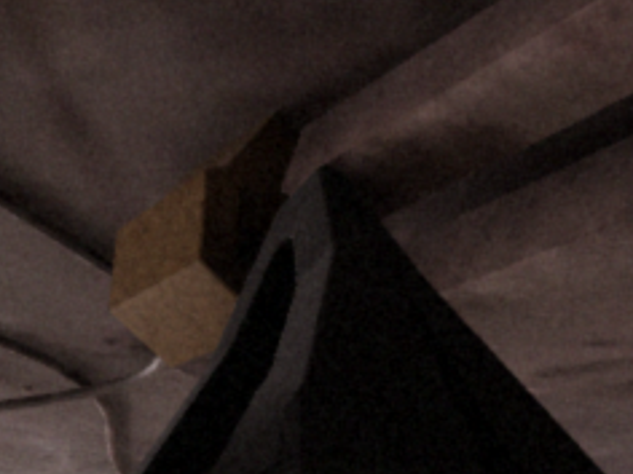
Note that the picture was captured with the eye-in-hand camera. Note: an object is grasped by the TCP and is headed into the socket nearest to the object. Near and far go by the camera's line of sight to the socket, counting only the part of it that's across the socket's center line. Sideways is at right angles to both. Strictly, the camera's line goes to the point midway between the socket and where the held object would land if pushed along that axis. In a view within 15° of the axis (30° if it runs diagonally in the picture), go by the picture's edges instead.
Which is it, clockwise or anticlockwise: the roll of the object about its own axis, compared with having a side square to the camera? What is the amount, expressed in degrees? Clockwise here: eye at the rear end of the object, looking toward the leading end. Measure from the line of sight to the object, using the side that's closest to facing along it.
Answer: anticlockwise, 32°
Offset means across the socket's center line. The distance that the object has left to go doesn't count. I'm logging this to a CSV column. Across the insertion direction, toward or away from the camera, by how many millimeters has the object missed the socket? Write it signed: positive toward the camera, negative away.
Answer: -6
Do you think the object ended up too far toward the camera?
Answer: No
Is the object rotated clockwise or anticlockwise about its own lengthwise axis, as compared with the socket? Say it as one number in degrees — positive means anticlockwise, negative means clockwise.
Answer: -18
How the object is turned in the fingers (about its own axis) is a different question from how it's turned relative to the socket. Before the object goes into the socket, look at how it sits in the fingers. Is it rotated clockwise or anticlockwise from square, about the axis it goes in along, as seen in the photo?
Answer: It's rotated clockwise from square.
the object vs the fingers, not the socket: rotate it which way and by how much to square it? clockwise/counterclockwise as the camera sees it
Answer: counterclockwise, 8°
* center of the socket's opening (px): (274, 236)
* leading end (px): (324, 182)
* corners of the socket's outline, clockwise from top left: (239, 185), (310, 209), (308, 286), (235, 265)
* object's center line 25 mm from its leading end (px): (417, 128)
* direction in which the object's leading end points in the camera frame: [-0.60, 0.36, 0.71]
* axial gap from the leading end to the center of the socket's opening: 13 mm
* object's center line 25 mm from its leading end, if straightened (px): (417, 129)
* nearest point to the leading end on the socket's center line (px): (316, 213)
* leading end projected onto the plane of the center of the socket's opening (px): (282, 205)
